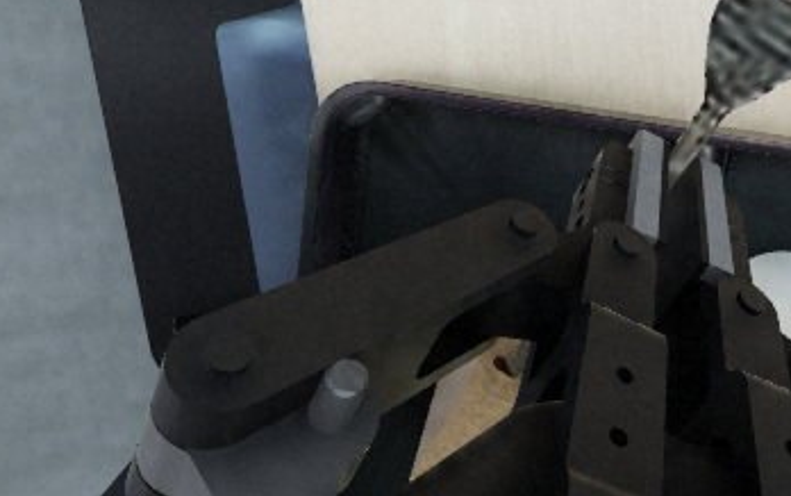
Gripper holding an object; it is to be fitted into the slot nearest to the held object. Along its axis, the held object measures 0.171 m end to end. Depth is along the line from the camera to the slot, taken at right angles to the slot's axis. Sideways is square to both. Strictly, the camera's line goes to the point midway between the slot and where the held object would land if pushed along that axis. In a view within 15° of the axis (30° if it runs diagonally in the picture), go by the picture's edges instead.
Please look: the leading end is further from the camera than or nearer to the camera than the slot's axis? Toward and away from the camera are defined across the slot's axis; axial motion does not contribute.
Nearer
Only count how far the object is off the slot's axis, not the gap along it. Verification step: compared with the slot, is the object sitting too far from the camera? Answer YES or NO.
NO
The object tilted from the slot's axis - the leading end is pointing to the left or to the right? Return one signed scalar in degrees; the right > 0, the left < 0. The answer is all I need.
-2
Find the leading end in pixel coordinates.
[515, 374]
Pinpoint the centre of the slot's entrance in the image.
[512, 369]
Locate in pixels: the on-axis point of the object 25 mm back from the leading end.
[549, 329]
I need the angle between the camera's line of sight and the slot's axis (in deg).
34
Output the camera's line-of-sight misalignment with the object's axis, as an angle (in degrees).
35
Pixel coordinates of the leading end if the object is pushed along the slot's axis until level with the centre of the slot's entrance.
[513, 377]
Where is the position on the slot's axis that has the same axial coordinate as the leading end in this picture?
[514, 366]
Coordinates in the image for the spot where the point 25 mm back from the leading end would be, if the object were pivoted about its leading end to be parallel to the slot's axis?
[547, 328]
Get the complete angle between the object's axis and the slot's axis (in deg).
2
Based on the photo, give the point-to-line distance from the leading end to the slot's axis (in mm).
2.5
